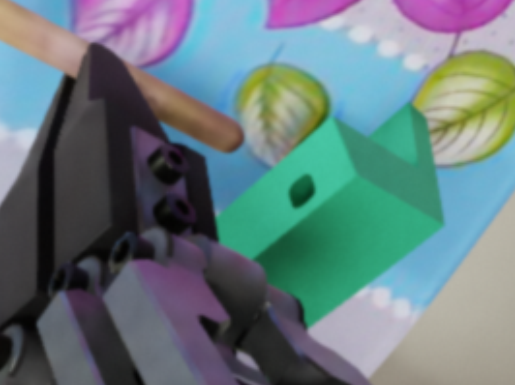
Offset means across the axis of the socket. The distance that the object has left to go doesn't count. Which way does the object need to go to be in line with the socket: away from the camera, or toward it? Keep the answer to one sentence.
It needs to go away from the camera.
